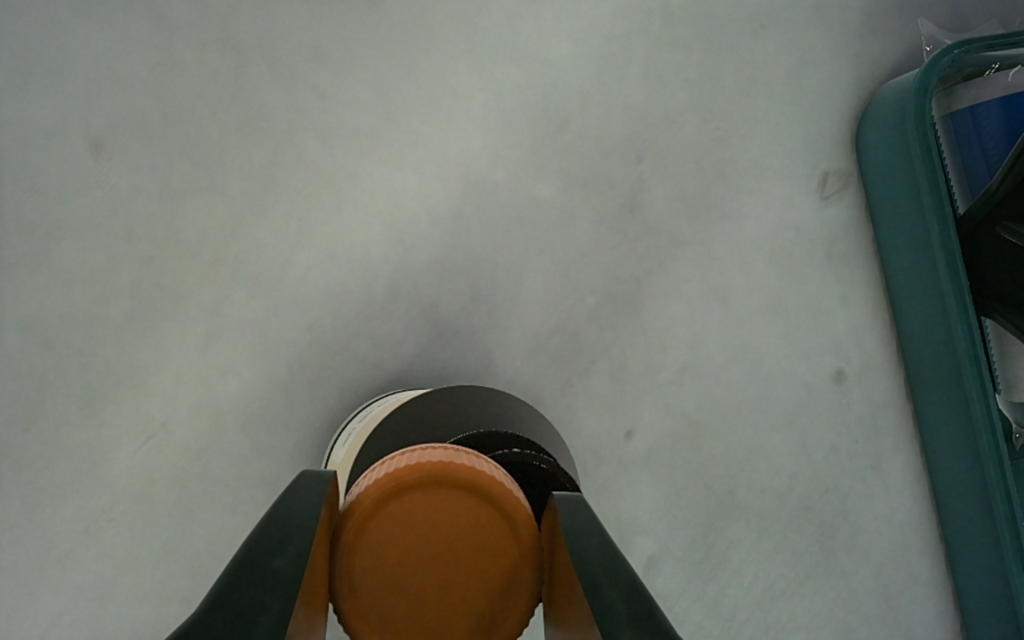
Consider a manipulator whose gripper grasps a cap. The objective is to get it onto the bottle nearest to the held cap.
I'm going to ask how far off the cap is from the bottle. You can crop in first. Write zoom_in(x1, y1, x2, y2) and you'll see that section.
zoom_in(220, 150, 710, 640)
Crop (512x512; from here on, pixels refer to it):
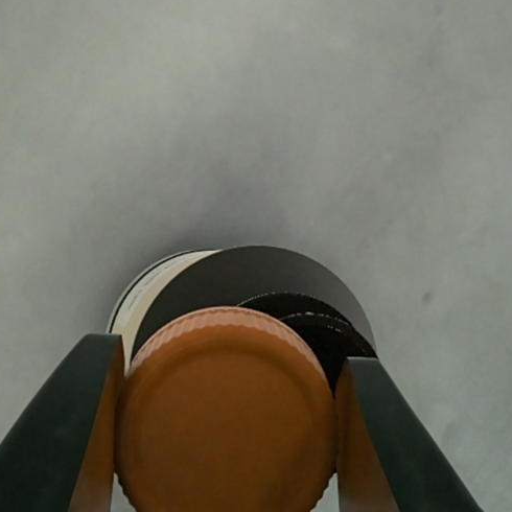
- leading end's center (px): [225, 412]
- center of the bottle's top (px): [309, 396]
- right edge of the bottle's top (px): [387, 394]
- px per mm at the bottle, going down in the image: 7.0
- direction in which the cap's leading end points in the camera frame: [-0.08, 0.01, 1.00]
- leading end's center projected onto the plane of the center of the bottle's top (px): [218, 407]
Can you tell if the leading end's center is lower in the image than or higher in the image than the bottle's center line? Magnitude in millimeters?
lower, 1.1 mm
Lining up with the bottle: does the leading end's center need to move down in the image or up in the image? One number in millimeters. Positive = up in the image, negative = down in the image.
1.1
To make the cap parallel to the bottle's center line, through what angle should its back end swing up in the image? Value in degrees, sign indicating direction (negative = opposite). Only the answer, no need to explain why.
4
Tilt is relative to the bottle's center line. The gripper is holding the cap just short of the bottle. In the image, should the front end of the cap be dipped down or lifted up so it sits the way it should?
down
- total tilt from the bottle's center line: 11°
